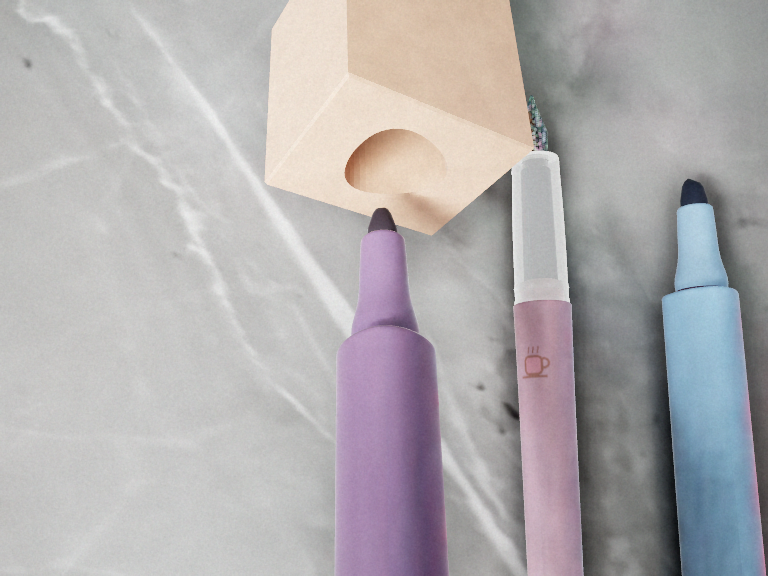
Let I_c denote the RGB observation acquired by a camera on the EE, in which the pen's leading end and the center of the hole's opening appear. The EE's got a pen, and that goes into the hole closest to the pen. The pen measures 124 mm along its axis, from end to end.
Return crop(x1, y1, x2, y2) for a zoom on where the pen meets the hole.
crop(100, 30, 570, 500)
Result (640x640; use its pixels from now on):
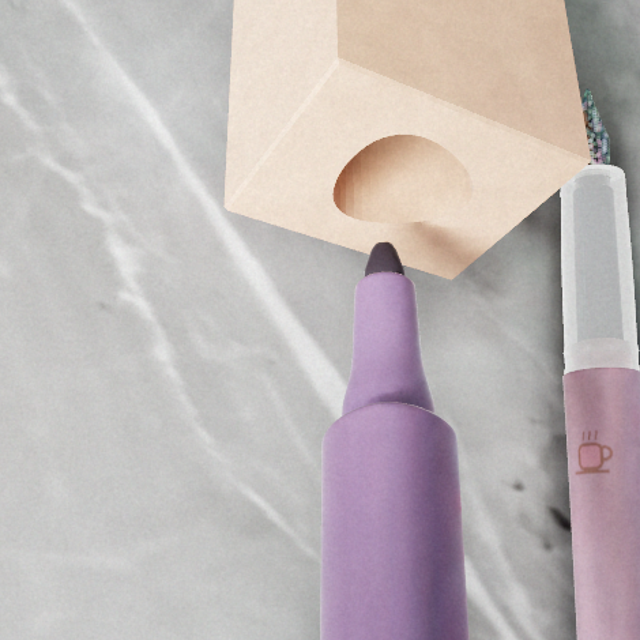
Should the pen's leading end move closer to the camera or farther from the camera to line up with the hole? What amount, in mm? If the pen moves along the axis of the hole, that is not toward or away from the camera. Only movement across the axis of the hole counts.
4 mm closer
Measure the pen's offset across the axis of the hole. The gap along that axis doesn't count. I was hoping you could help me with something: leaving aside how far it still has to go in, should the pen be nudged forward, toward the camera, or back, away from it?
forward
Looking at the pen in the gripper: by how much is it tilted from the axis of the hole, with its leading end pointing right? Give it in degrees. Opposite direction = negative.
1
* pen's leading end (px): (384, 240)
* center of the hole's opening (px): (402, 184)
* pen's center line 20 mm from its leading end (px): (388, 382)
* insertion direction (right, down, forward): [-0.04, -0.88, 0.48]
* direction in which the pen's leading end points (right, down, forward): [-0.02, -0.88, 0.48]
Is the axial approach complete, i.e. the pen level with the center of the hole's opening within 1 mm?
no
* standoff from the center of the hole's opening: 6 mm
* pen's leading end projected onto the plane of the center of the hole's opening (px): (382, 203)
